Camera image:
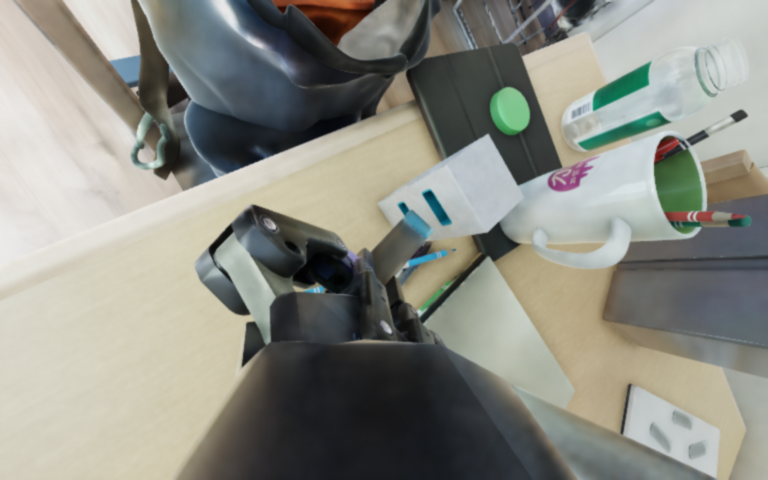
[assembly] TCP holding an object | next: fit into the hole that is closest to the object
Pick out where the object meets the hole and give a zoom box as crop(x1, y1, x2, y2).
crop(350, 170, 510, 330)
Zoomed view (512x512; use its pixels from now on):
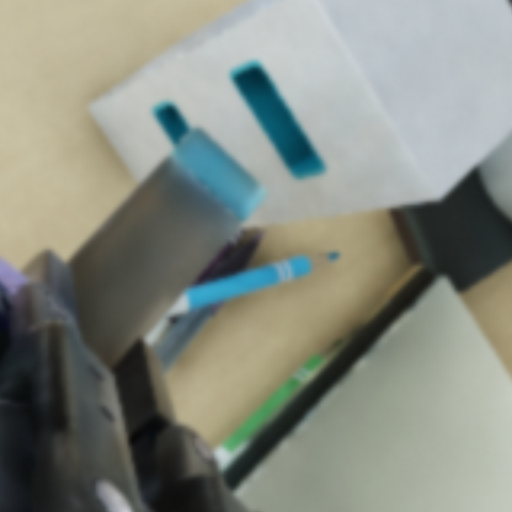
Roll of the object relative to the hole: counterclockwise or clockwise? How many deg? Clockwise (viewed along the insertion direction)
counterclockwise, 13 deg
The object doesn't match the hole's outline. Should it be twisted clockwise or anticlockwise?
clockwise
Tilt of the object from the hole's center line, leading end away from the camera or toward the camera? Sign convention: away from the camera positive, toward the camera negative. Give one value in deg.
0
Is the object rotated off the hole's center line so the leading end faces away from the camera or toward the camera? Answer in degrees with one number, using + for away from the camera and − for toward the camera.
0
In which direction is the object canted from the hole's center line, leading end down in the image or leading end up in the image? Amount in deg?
up, 8 deg
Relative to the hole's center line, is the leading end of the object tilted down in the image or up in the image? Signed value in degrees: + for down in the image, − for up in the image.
-8
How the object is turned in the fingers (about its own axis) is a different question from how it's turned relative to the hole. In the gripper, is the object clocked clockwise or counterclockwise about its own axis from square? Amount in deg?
counterclockwise, 12 deg
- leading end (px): [229, 161]
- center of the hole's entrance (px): [277, 121]
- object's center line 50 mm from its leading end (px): [94, 312]
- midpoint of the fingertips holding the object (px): [74, 331]
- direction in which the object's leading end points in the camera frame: [0.64, -0.68, 0.37]
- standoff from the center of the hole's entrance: 17 mm
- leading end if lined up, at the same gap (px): [229, 159]
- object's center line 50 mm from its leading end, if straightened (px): [72, 288]
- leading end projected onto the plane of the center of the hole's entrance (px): [277, 123]
